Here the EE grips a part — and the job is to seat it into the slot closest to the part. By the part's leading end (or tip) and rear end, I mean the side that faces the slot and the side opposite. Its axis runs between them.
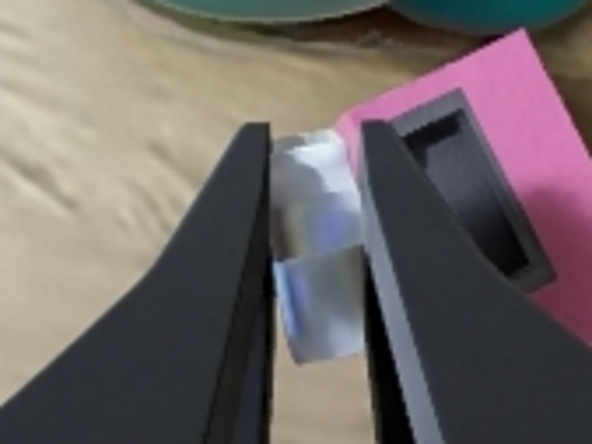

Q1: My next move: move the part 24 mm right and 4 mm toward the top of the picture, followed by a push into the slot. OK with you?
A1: No. Swing the part's rear end 5° left and 17° toward the top of the picture, pivoting on its leading end. Roll it 13° counterclockwise, as seen from its rear end. Then make that move, and slide it straight in.
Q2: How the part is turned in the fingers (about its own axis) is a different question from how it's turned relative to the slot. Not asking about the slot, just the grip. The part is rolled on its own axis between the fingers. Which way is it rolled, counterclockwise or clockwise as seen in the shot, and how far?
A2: Counterclockwise, 8°
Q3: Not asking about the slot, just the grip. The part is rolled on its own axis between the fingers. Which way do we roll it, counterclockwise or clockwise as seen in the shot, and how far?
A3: Clockwise, 8°
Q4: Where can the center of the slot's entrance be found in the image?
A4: (469, 203)
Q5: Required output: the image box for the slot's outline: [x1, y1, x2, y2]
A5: [394, 107, 542, 300]
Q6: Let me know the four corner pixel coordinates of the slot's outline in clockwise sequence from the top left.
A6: (394, 139), (462, 107), (542, 265), (475, 300)
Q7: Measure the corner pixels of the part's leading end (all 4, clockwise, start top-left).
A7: (247, 143), (334, 127), (371, 326), (287, 344)
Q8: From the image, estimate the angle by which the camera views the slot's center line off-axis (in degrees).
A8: 12°
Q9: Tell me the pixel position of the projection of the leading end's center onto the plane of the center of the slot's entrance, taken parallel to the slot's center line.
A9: (299, 235)
